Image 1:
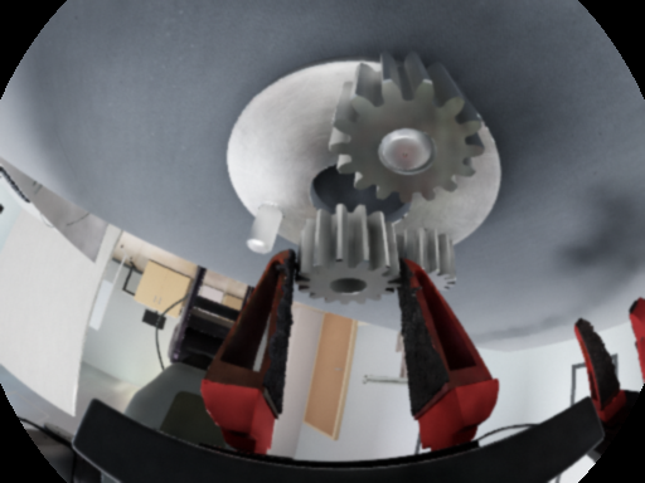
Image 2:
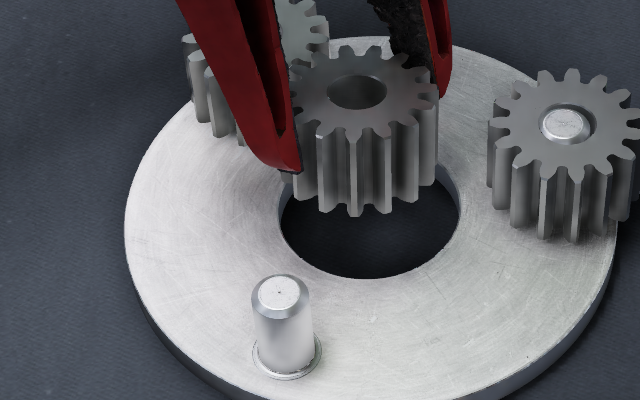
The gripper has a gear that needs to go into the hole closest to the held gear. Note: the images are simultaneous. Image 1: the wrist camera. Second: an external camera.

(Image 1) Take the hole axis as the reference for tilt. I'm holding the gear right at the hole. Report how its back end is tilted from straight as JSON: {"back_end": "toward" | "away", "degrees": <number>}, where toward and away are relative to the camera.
{"back_end": "toward", "degrees": 5.2}

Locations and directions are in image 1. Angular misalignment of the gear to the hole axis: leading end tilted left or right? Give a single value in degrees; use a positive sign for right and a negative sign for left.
-7.4

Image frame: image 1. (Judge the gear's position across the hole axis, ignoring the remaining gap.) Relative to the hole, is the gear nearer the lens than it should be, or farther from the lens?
Farther

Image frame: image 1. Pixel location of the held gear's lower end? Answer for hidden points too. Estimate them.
(347, 235)

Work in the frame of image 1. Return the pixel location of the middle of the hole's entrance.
(360, 200)

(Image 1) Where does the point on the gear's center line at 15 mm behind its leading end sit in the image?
(347, 264)

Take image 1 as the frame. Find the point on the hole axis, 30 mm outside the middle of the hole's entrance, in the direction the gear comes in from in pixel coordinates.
(353, 254)

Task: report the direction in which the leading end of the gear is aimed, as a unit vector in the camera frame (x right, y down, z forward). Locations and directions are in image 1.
[0.05, -0.82, 0.57]

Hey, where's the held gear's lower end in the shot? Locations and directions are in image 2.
(358, 166)

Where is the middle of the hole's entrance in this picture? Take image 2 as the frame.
(368, 206)

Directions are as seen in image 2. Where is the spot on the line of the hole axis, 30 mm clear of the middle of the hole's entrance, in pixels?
(364, 133)

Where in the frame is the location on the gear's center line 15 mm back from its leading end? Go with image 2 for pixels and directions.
(357, 122)

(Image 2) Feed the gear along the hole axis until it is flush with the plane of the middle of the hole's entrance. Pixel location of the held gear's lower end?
(361, 215)

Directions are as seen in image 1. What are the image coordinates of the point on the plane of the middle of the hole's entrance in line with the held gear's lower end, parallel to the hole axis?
(352, 200)

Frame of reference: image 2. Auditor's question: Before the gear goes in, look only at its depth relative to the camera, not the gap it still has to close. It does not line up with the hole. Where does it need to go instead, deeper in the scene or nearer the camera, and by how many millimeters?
Deeper in the scene, 3 mm

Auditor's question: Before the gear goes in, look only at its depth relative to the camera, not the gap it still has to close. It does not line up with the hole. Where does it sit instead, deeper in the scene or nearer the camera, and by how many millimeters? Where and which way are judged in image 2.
Nearer the camera, 3 mm
